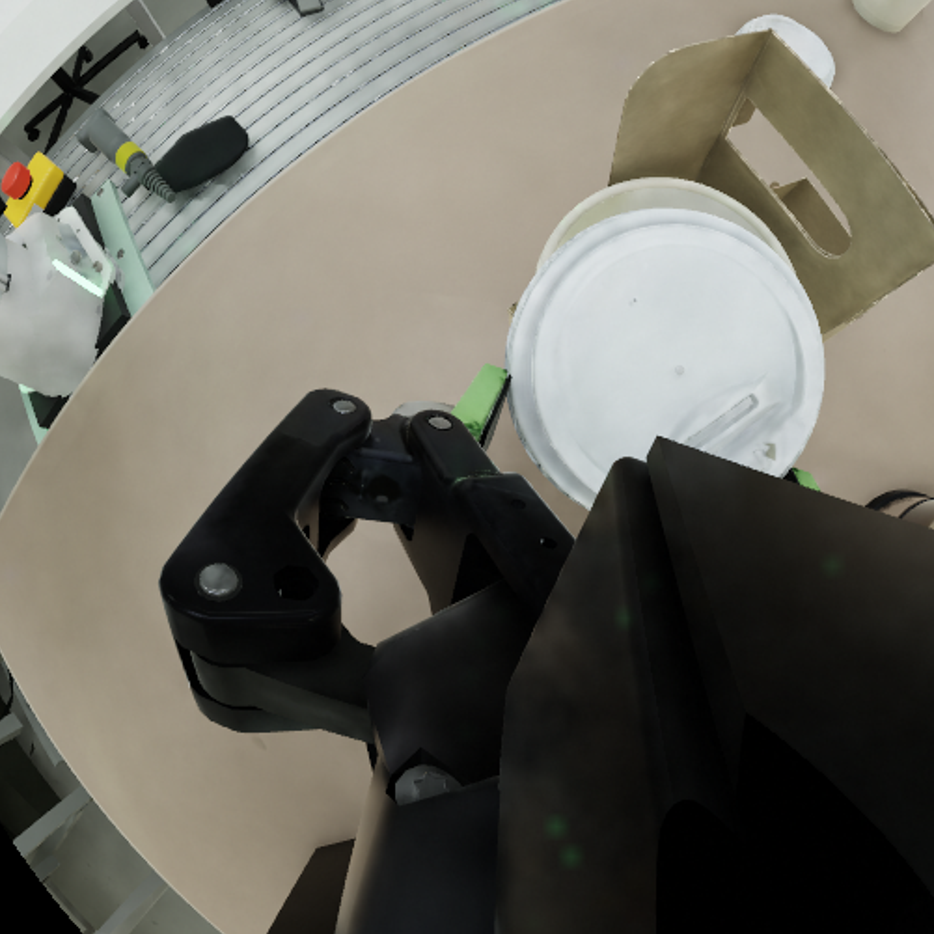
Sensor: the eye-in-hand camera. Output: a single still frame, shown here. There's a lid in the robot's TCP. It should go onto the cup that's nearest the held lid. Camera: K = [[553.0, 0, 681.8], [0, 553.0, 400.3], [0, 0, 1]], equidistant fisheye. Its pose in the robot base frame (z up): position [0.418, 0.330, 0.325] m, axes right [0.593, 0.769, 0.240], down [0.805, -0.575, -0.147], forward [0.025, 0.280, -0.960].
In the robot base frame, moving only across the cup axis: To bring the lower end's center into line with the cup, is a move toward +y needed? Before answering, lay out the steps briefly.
Move to the right ≈ 4.4 mm, along [0.61, 0.79, 0.00]
Move toward the bottom of the picture ≈ -24.6 mm, along [0.79, -0.61, 0.00]
y: 4.4 × 0.79 + -24.6 × -0.61 = 18.5 mm
=> yes

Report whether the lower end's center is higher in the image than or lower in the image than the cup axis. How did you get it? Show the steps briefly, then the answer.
Lower end at (671, 369), cup at (677, 299)
Gap along the axis ≈ 10.1 mm
Pushed straight on, it lands at (663, 376)
Its miss has a component of 78.0 px toward the bottom of the picture
Scale that way ≈ 3.17 px/mm
Offset = 78.0 / 3.17 = 24.6 mm
=> lower

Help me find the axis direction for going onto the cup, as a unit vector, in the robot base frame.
[0.00, 0.00, -1.00]

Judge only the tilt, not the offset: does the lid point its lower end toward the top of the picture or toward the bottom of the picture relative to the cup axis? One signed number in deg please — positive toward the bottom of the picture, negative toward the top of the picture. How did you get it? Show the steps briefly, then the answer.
Lower end at (671, 369)
10 mm back along its center line: (679, 369)
If it were straight, that would be at (679, 362)
The difference has a component of 7.8 px toward the bottom of the picture
At about 3.7 px/mm, that's 7.8 / 3.7 = 2.1 mm
Its upper end leans asin(2.1 / 10) = 12° that way, so its lower end points toward the top of the picture
=> -12

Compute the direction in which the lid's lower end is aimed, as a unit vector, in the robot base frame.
[-0.16, 0.13, -0.98]

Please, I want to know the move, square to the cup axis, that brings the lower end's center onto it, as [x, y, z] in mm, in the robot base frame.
[-16.8, 18.5, 0.0]

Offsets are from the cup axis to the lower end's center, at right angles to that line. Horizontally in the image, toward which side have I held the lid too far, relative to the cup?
The left.
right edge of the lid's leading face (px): (818, 377)
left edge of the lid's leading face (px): (504, 362)
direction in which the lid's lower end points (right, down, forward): [-0.23, -0.06, 0.97]
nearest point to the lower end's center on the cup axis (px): (685, 288)
